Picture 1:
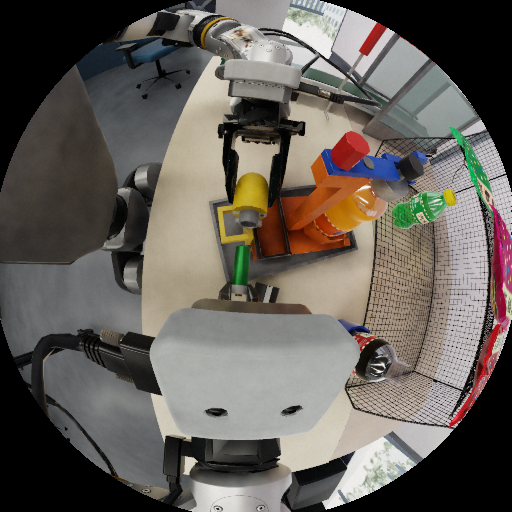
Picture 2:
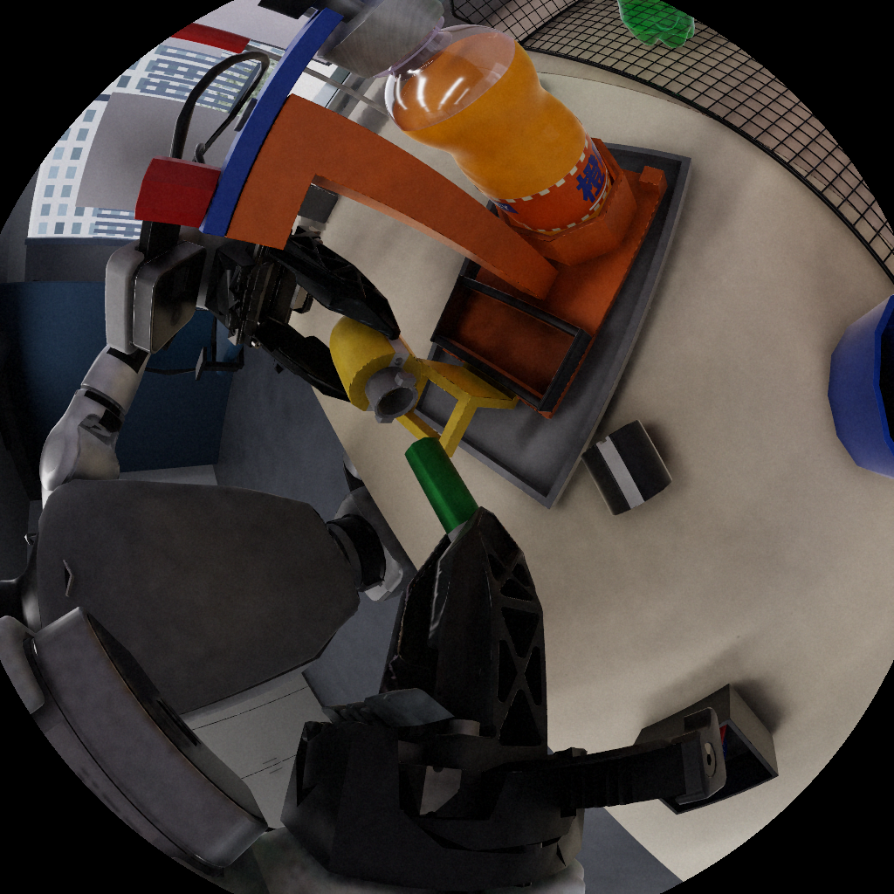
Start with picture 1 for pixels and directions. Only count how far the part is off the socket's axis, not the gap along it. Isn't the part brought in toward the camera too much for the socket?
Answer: No
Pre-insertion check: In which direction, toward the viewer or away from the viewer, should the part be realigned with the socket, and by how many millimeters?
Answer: Toward the viewer, 2.0 mm
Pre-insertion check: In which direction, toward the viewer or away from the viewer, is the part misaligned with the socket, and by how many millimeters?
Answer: Away from the viewer, 2.0 mm
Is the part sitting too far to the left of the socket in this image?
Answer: Yes
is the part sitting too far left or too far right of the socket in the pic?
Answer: too far left
